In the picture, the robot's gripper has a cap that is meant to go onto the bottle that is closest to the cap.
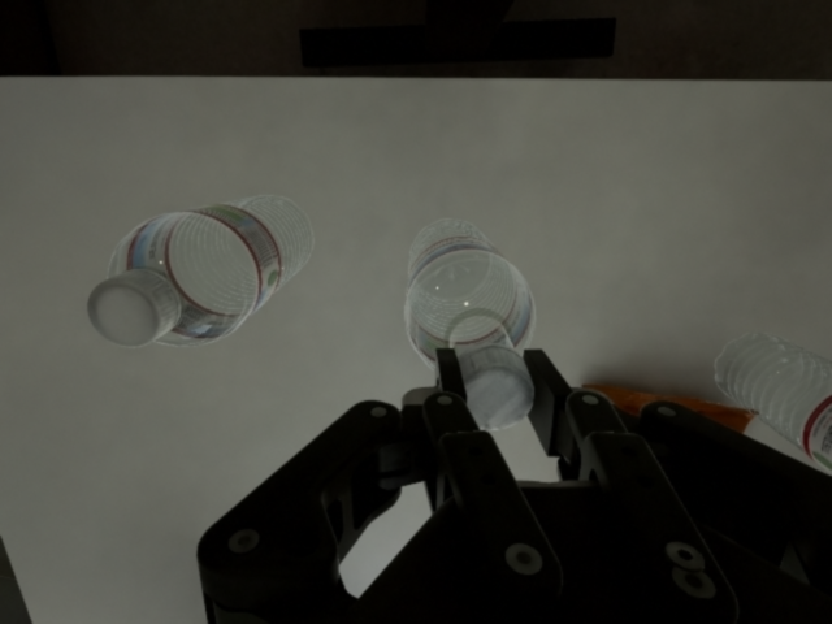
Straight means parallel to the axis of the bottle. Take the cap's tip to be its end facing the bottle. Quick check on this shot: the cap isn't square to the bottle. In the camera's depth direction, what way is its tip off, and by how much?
Toward the camera, 8.1°
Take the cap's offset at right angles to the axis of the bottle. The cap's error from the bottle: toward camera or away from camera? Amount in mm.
Away from camera, 3.2 mm.
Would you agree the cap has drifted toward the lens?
No
